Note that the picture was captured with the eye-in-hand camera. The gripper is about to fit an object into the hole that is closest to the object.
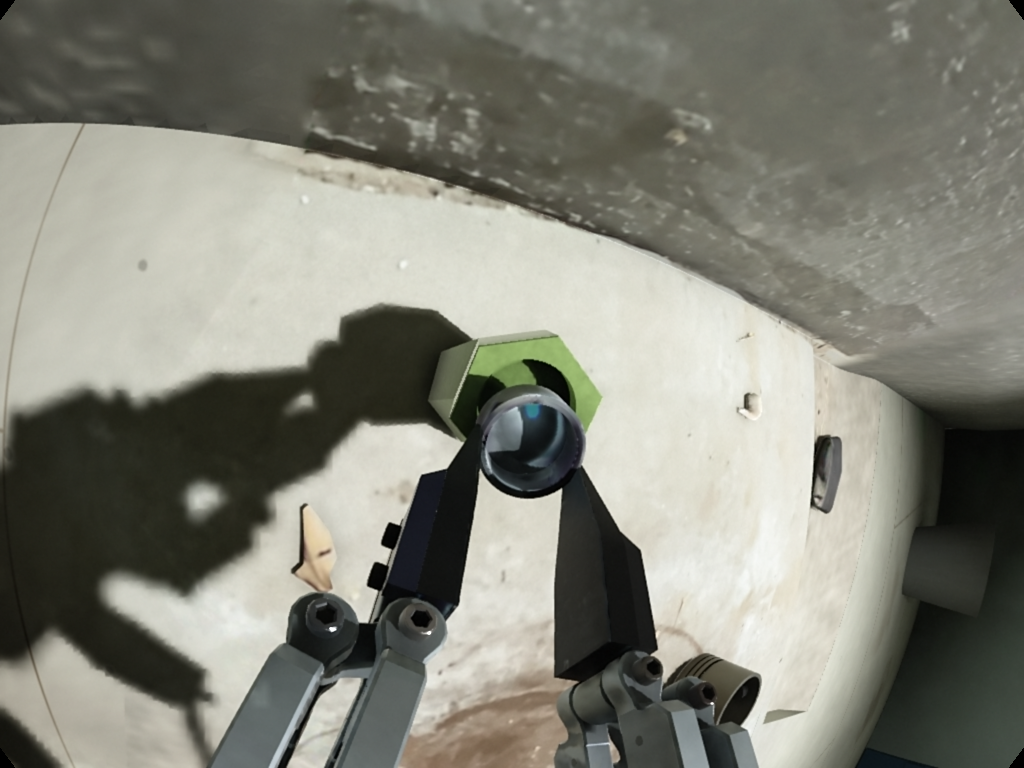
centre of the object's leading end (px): [524, 432]
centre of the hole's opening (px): [527, 408]
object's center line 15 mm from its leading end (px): [530, 448]
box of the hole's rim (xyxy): [476, 359, 575, 455]
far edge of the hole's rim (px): [543, 452]
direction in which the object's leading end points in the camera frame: [-0.10, -0.18, 0.98]
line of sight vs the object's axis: 18°
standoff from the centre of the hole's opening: 4 mm
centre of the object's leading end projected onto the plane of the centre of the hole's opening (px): [522, 428]
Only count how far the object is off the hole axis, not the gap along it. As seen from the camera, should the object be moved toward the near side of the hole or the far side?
near
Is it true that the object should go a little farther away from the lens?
No
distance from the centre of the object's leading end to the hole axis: 6 mm
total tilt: 2°
